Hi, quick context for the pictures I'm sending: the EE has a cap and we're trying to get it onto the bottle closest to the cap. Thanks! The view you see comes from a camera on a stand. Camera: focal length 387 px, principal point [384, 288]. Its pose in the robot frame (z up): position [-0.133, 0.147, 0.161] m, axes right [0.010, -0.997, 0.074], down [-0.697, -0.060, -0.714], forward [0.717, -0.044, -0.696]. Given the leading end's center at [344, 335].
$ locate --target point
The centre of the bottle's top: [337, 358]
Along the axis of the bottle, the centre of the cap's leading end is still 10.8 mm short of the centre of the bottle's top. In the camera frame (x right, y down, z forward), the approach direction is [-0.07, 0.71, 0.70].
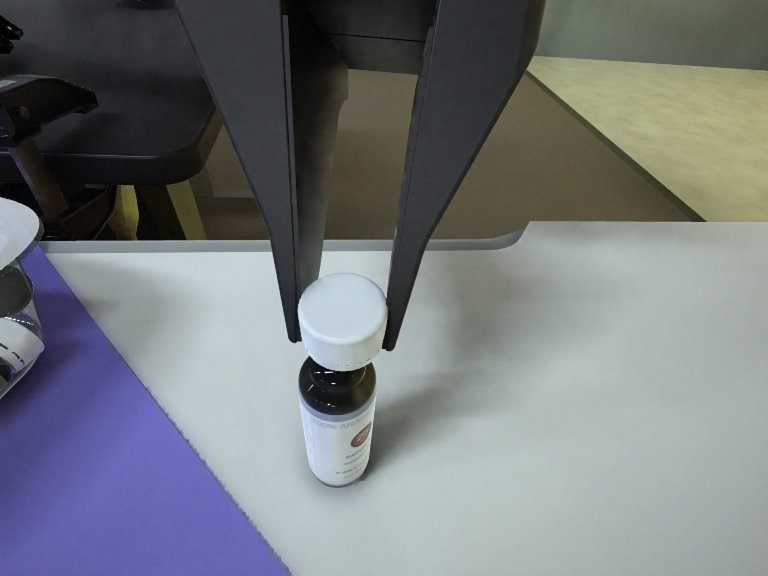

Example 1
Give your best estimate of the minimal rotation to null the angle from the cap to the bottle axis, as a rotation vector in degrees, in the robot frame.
[2, 6, 0]
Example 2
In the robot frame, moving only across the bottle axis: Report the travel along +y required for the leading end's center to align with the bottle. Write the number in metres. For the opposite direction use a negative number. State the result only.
0.002
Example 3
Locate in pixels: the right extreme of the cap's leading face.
[385, 333]
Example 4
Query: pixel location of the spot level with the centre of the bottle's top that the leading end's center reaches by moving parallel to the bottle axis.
[344, 359]
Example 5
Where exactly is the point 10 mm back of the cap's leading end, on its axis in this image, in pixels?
[343, 313]
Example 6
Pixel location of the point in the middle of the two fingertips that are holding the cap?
[340, 336]
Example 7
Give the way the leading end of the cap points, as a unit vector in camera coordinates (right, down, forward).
[-0.05, 0.64, 0.77]
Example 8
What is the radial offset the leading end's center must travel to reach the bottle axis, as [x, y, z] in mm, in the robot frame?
[0.3, 2.0, 0.0]
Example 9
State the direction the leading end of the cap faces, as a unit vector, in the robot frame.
[0.11, -0.03, -0.99]
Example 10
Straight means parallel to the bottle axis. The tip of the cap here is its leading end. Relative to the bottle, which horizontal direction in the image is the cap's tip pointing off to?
Right
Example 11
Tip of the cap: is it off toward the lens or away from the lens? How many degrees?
Away from the lens, 6°
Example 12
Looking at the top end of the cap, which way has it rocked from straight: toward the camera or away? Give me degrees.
Toward the camera, 6°
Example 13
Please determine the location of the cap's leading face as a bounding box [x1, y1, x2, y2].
[303, 303, 385, 372]
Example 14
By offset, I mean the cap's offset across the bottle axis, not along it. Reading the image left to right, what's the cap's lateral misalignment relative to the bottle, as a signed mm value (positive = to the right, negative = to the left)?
+2 mm
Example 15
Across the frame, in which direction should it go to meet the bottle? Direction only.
left
